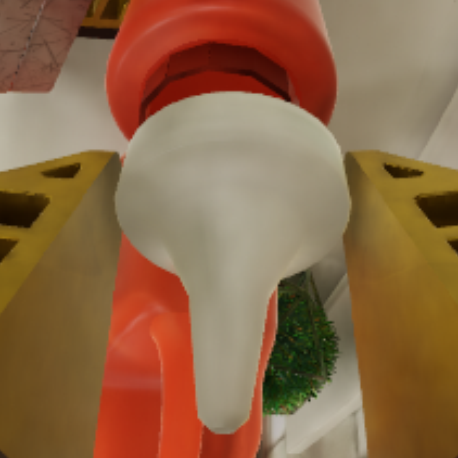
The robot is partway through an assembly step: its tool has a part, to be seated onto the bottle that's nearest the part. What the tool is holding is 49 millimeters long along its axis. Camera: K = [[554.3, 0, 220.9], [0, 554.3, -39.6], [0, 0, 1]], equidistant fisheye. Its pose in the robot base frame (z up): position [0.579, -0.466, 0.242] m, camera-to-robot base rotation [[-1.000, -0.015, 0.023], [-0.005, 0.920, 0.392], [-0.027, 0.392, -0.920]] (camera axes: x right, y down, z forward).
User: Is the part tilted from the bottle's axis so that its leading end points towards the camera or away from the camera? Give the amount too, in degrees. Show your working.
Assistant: If it were straight, the part would be seen about 45° from end-on
It's seen about 45° from end-on
Its back end leans 45 - 45 = 0°
So: 0°
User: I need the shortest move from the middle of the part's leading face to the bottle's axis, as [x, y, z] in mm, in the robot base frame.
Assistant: [3.2, 2.6, 0.0]
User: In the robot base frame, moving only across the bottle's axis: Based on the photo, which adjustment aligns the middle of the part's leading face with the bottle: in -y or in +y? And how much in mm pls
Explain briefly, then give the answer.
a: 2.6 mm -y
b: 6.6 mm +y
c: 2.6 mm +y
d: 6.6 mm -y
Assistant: Move right ≈ -3.2 mm, along [-1.00, 0.01, 0.00]
Move away from the camera ≈ 2.6 mm, along [0.01, 1.00, 0.00]
y: -3.2 × 0.01 + 2.6 × 1.0 = 2.6 mm
So: c
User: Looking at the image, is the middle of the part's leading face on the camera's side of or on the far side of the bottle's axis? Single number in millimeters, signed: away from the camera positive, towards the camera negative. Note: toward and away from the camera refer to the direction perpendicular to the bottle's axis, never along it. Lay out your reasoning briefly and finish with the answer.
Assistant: Leading end at (233, 174), bottle at (218, 133)
Gap along the axis ≈ 14.6 mm
Pushed straight on, it lands at (234, 124)
Its miss has a component of 9.5 px towards the camera
Scale that way ≈ 3.62 px/mm
Offset = 9.5 / 3.62 = 2.6 mm
So: -2.6
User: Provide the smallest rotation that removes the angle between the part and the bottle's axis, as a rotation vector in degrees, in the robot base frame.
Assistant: [-1, -1, 0]
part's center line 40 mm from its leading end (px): (225, 369)
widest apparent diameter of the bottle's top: 164 px
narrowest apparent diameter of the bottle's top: 122 px
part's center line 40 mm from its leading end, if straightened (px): (230, 370)
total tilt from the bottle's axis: 1°
